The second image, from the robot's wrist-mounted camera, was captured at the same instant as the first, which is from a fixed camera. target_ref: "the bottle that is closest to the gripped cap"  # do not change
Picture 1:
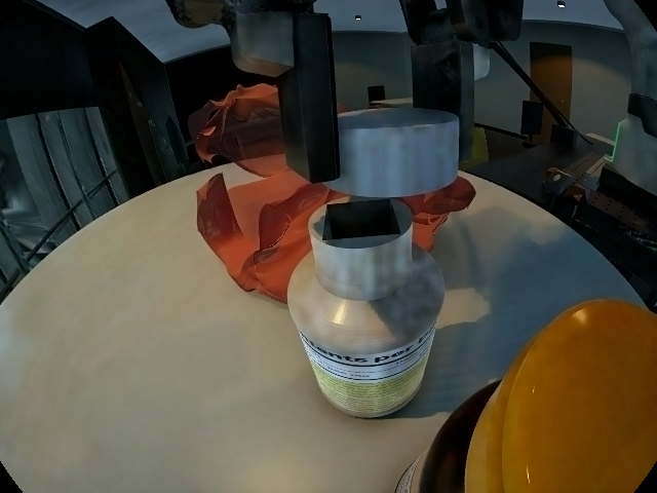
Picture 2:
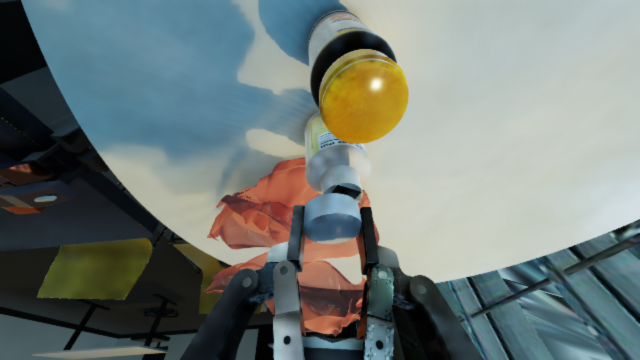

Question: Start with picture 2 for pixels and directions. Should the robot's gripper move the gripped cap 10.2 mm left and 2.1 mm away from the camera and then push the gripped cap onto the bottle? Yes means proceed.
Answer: No. That move goes the wrong way. Move the gripped cap 10.2 mm right and 2.1 mm away from the camera. Then slide it straight on.
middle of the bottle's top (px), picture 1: x=359, y=217
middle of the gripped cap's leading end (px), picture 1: x=388, y=168
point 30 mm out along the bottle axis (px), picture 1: x=348, y=114
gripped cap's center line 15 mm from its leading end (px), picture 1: x=384, y=117
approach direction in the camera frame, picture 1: [0.14, 0.81, 0.58]
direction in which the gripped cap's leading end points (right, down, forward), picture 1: [0.14, 0.82, 0.56]
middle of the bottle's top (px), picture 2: x=342, y=197
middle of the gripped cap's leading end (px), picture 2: x=331, y=211
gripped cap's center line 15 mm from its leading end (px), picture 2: x=333, y=229
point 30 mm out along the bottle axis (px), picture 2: x=349, y=231
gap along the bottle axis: 12.8 mm
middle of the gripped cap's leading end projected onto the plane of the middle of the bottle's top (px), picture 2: x=329, y=197
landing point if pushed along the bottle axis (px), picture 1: x=390, y=208
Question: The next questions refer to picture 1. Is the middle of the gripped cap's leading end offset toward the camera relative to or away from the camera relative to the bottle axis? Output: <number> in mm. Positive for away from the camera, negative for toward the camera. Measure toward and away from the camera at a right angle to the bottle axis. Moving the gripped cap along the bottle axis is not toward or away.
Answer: 4.8
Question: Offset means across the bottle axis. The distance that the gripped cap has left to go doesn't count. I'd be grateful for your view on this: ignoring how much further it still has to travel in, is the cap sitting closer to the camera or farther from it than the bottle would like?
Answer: farther
